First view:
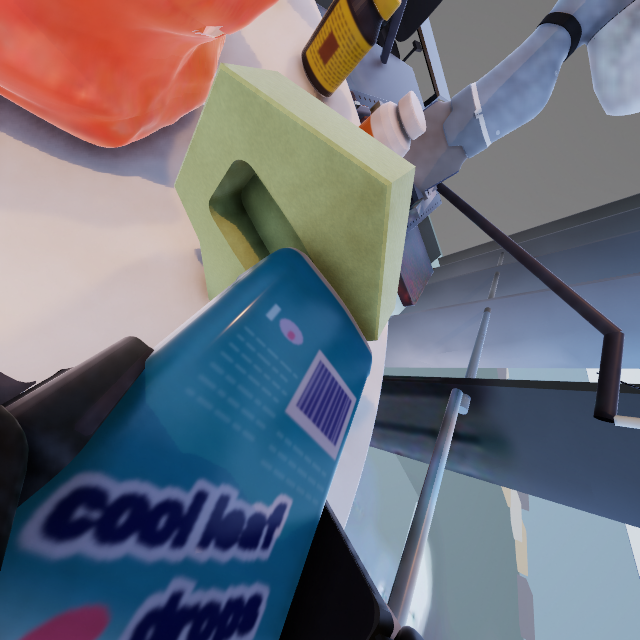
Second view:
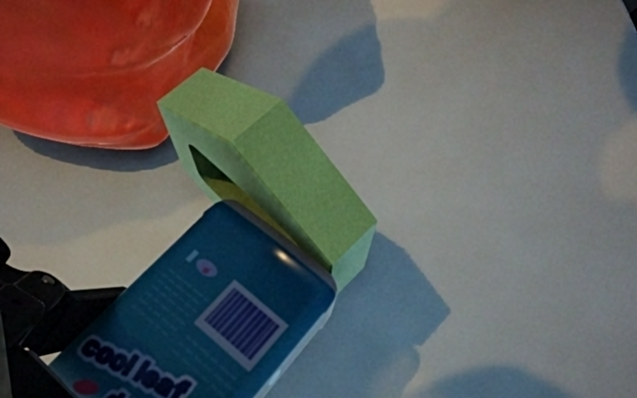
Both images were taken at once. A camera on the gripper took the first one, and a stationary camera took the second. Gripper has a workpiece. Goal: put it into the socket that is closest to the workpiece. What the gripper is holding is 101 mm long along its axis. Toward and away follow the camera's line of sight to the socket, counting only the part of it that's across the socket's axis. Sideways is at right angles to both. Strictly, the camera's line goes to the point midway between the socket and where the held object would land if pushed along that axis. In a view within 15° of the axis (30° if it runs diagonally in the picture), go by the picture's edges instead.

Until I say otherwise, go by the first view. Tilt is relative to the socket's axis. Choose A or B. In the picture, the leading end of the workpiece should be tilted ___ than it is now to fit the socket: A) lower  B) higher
A
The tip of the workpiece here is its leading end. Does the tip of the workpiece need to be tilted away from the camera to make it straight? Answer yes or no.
no
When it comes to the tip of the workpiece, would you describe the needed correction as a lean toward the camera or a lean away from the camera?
Toward
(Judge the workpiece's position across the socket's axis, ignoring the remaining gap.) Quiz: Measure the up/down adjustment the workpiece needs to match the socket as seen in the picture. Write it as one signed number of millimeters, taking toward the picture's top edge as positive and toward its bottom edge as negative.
+28.4 mm
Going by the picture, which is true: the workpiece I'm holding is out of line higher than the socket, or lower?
lower
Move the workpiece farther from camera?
Yes
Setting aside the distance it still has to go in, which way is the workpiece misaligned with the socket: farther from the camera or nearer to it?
Nearer
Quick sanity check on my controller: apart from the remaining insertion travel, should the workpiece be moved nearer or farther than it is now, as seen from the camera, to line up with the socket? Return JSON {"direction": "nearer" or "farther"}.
{"direction": "farther"}
